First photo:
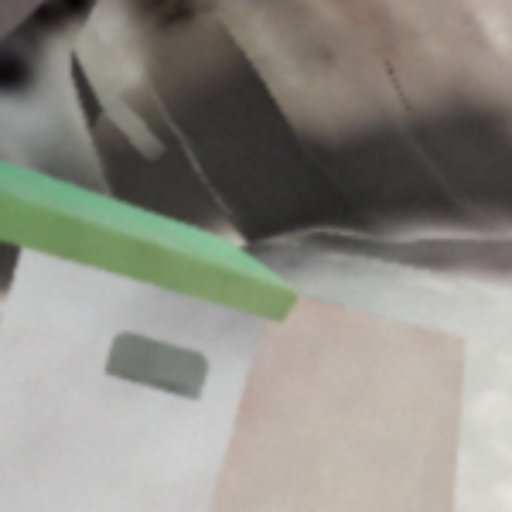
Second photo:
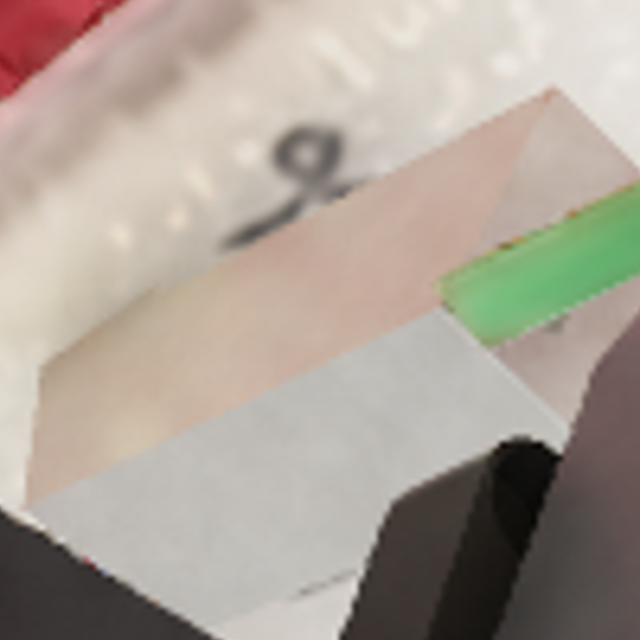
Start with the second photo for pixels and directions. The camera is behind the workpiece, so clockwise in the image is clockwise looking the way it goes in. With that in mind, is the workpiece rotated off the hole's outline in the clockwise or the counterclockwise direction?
It's rotated off in the clockwise direction.

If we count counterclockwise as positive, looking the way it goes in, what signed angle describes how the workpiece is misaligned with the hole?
-21°

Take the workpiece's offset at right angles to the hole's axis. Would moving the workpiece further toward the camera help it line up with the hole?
No

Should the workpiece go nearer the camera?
No

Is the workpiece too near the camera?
Yes
